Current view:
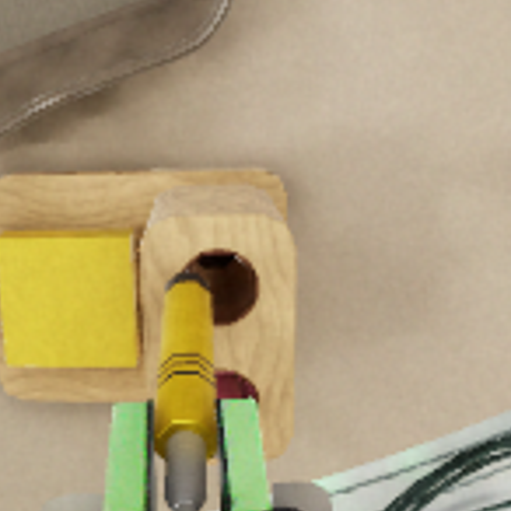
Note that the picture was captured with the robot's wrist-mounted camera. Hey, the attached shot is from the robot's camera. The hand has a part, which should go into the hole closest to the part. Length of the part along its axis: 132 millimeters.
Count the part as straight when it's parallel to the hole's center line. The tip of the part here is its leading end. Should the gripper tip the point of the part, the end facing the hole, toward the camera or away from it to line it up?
Away from it

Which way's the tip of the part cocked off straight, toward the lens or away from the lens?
Toward

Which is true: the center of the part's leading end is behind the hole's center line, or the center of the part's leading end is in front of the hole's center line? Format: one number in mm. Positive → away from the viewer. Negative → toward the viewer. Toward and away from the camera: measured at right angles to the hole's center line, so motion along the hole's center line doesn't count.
0

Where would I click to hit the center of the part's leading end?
(187, 290)

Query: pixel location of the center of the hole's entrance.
(218, 288)

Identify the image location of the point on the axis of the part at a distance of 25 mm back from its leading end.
(187, 331)

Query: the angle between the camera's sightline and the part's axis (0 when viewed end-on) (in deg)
25°

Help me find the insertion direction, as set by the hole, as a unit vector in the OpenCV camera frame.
[-0.01, -0.12, 0.99]

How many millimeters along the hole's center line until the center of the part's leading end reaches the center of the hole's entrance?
Hard to tell at this size: about 0 to 8 mm. A closer look would settle it.

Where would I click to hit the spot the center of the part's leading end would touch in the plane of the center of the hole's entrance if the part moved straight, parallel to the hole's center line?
(187, 288)

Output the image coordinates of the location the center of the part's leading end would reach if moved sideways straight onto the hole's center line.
(218, 291)

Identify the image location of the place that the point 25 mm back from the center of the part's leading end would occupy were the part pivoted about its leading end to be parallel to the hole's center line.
(186, 317)
